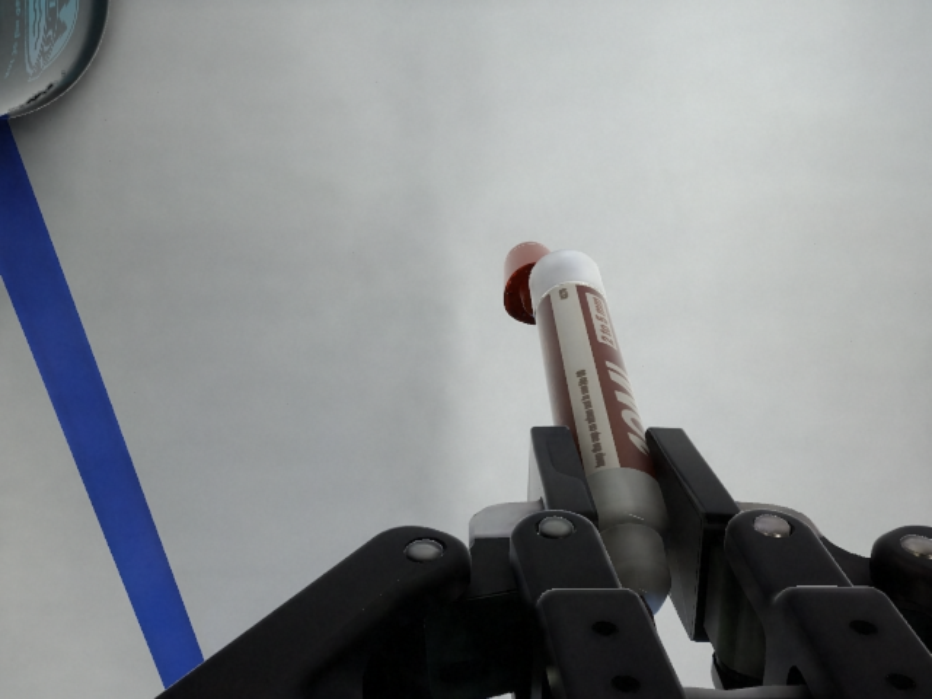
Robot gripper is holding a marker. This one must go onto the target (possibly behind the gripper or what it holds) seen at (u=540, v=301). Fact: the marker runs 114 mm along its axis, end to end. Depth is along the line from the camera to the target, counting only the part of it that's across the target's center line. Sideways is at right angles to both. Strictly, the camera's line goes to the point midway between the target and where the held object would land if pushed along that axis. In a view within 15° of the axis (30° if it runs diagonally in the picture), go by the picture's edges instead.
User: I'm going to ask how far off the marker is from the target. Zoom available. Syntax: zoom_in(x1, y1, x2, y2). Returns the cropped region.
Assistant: zoom_in(500, 190, 690, 380)
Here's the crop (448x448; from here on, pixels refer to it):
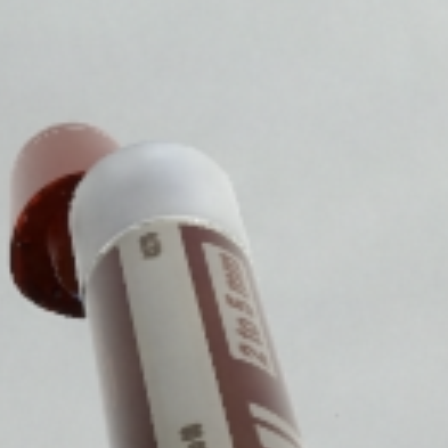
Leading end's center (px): (152, 213)
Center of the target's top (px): (96, 264)
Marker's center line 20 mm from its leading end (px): (174, 312)
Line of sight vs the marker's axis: 30°
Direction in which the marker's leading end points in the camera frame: [-0.02, -0.55, 0.83]
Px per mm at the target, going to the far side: 8.2

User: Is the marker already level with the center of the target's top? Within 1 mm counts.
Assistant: No
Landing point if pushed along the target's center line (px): (141, 186)

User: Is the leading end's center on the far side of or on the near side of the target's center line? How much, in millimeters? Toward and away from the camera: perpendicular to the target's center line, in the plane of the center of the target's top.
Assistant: Near side, 7.1 mm

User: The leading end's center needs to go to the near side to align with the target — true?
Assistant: No

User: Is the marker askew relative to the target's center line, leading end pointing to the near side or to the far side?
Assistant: Near side

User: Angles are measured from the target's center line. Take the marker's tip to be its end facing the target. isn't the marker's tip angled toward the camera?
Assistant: yes

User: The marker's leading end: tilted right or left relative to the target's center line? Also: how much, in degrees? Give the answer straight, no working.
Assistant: Right, 4°

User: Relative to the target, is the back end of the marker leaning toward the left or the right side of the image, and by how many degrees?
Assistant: Toward the left side, 4 degrees
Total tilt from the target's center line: 9°
